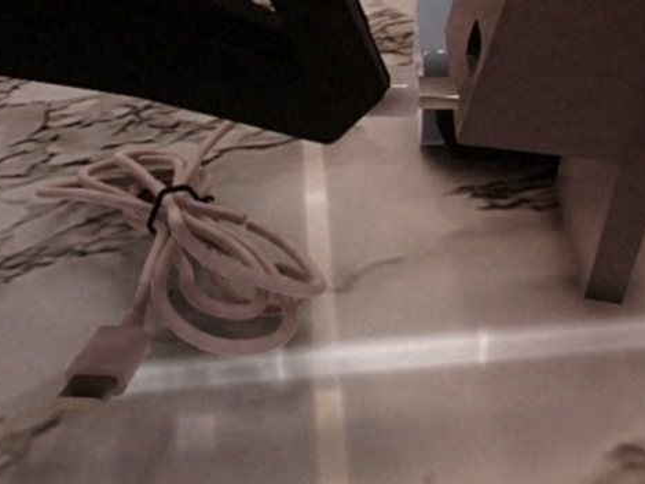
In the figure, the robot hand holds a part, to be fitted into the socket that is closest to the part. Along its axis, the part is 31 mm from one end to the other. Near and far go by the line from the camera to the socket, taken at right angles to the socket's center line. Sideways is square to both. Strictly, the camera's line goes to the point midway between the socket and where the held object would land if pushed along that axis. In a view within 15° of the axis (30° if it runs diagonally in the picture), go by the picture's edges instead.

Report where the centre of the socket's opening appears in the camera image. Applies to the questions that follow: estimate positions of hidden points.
[473, 48]
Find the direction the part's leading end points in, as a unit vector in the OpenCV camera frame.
[1.00, 0.04, -0.07]
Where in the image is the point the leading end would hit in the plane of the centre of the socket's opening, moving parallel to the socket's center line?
[464, 93]
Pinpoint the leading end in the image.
[456, 92]
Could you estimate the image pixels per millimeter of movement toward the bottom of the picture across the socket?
6.1
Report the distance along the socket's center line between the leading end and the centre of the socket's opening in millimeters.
1.4 mm
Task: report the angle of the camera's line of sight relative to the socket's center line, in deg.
78
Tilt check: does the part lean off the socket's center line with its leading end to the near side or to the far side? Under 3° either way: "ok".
ok
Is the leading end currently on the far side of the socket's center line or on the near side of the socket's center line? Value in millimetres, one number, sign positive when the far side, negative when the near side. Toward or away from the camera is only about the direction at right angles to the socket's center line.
0.2
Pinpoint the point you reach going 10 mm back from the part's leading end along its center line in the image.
[400, 91]
